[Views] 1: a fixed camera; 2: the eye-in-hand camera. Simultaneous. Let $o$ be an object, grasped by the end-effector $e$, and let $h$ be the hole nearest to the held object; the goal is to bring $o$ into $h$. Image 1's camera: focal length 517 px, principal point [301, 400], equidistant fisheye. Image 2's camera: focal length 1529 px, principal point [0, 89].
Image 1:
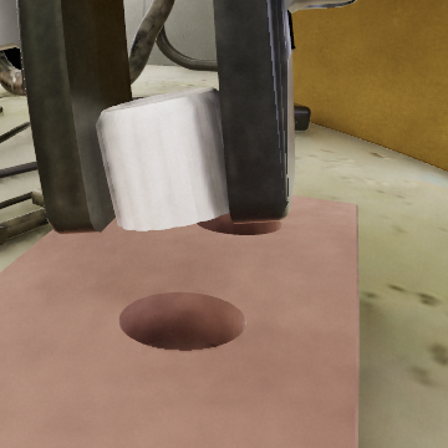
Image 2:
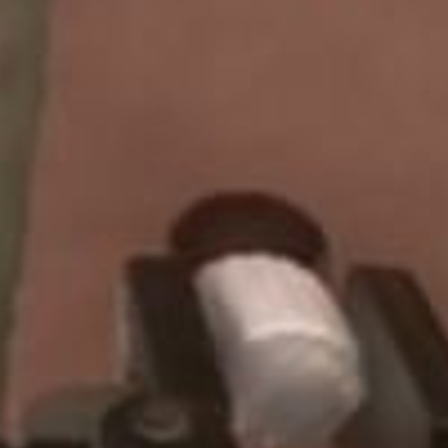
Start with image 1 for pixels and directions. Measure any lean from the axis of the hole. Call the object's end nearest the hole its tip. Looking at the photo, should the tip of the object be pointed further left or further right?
It should be pointed further left.
